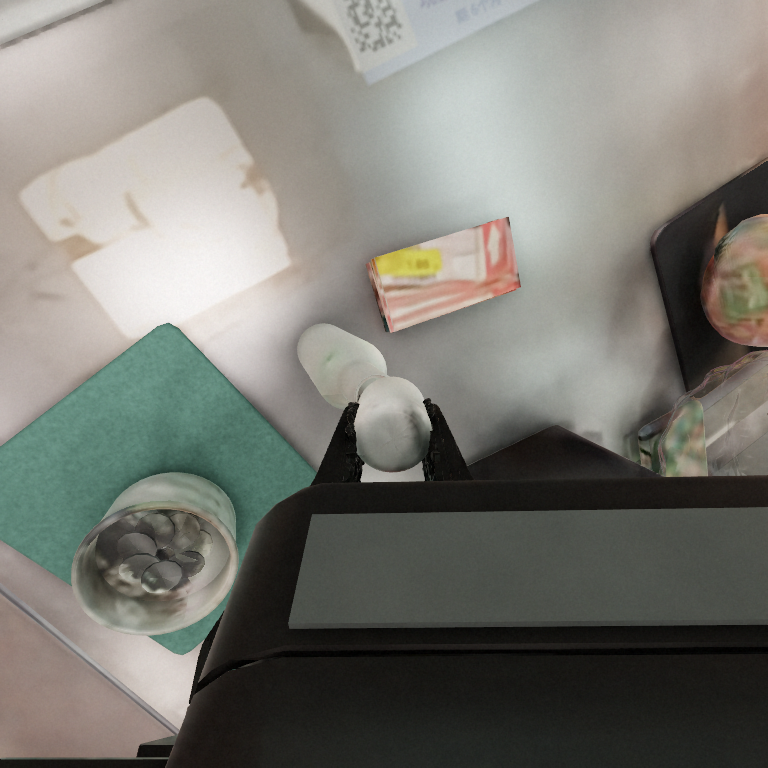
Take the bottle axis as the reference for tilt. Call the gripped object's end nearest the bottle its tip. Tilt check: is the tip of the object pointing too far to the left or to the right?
right
